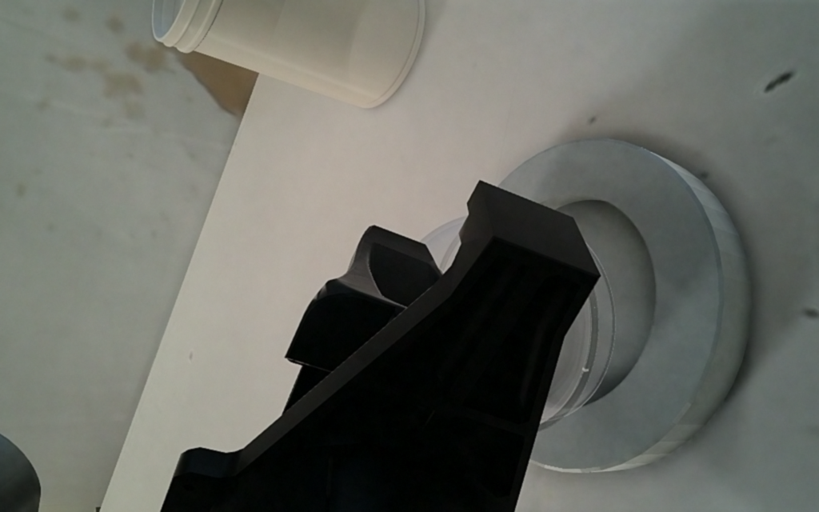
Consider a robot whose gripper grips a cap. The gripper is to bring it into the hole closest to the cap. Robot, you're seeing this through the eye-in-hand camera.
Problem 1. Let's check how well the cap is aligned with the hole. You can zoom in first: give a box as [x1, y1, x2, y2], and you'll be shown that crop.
[390, 112, 790, 512]
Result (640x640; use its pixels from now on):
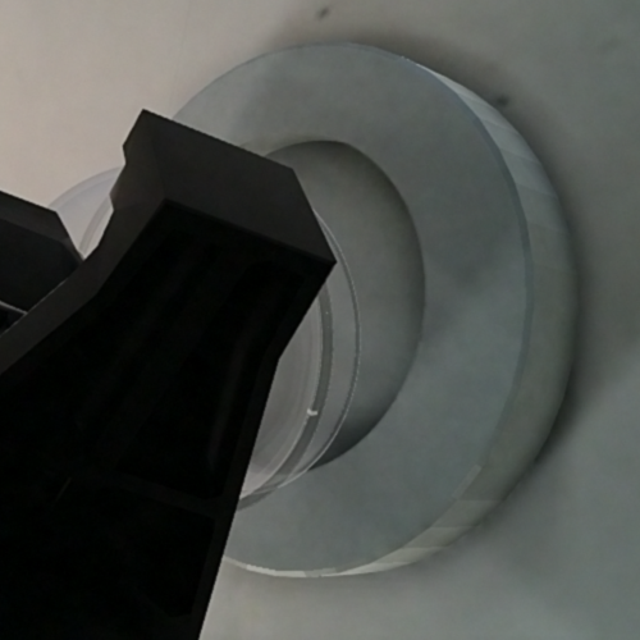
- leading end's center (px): (223, 330)
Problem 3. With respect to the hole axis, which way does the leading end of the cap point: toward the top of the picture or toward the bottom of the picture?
up
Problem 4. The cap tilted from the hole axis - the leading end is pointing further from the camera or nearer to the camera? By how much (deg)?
1° further
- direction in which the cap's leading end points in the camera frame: [0.80, 0.05, 0.60]
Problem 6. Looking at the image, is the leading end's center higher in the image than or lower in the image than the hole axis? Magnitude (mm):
9.7 mm lower
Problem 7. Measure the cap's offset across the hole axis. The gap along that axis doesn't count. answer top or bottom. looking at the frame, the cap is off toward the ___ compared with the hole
bottom
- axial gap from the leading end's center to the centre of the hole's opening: 6.0 mm
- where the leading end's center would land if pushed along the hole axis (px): (239, 333)
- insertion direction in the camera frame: [0.79, 0.16, 0.59]
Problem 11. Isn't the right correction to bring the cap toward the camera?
Yes
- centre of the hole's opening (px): (267, 298)
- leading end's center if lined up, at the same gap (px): (251, 295)
